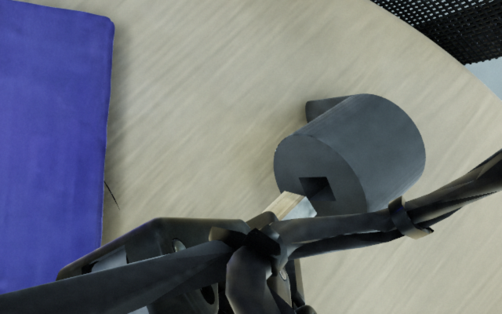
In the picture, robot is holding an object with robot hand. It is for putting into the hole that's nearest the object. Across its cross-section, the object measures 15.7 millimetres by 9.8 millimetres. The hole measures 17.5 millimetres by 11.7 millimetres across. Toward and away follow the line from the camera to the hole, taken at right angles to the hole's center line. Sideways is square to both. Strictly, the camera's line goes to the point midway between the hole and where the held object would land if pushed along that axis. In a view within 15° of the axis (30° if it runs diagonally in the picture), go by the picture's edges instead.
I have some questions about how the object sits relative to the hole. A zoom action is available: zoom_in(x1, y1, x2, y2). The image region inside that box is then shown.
zoom_in(260, 120, 360, 220)
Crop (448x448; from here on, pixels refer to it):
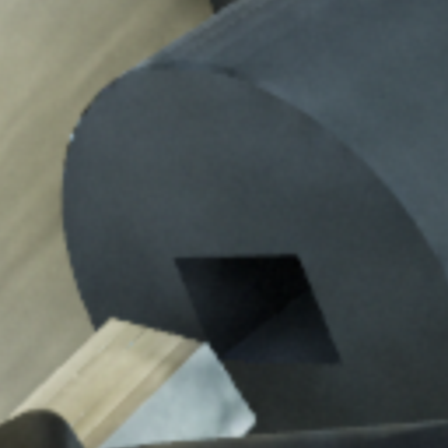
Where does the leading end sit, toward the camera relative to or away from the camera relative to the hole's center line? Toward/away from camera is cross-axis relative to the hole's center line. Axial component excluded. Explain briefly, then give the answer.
Leading end at (184, 366), hole at (255, 309)
Gap along the axis ≈ 8.3 mm
Pushed straight in, it lands at (239, 323)
Its miss has a component of 21.4 px away from the camera
Scale that way ≈ 6.31 px/mm
Offset = 21.4 / 6.31 = 3.4 mm
So: away
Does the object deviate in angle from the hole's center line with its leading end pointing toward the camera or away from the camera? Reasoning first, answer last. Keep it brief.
If it were straight, the object would be seen about 54° from end-on
It's seen about 68° from end-on
Its back end leans 68 - 54 = 14° away from the camera, so its leading end points toward the camera
So: toward
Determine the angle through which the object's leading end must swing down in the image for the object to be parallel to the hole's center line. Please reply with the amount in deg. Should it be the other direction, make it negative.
7
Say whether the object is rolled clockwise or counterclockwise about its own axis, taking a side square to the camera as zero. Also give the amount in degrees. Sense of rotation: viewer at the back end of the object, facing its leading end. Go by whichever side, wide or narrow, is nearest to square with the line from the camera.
clockwise, 32 degrees
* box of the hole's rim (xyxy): [172, 254, 343, 365]
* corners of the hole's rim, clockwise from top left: (172, 257), (300, 254), (343, 365), (214, 360)
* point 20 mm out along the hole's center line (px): (118, 415)
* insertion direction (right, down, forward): [0.70, -0.45, 0.56]
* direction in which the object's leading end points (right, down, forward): [0.70, -0.62, 0.36]
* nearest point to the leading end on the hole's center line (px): (200, 352)
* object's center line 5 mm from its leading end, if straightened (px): (150, 392)
